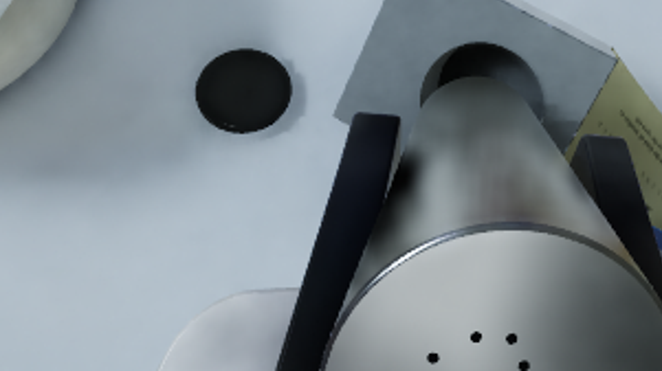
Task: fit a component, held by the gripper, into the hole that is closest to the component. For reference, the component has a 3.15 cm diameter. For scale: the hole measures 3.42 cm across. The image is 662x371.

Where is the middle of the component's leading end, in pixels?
x=475, y=137
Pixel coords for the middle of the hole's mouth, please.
x=480, y=105
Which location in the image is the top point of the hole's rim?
x=480, y=42
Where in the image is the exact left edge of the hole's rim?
x=419, y=102
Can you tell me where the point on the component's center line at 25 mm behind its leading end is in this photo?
x=479, y=173
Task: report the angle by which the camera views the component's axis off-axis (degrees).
17°
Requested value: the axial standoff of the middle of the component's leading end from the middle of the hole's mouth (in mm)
7 mm
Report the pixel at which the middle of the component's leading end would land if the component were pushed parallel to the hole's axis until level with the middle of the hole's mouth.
x=481, y=129
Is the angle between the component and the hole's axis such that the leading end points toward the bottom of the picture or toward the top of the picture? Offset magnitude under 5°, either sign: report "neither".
neither
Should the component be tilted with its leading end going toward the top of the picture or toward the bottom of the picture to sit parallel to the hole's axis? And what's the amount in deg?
Up, 1°
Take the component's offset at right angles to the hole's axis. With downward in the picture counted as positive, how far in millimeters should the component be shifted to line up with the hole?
-7 mm
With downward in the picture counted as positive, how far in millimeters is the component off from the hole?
+7 mm
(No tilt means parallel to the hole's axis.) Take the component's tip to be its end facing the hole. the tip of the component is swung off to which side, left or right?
left
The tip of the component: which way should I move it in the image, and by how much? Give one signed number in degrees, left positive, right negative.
-14°
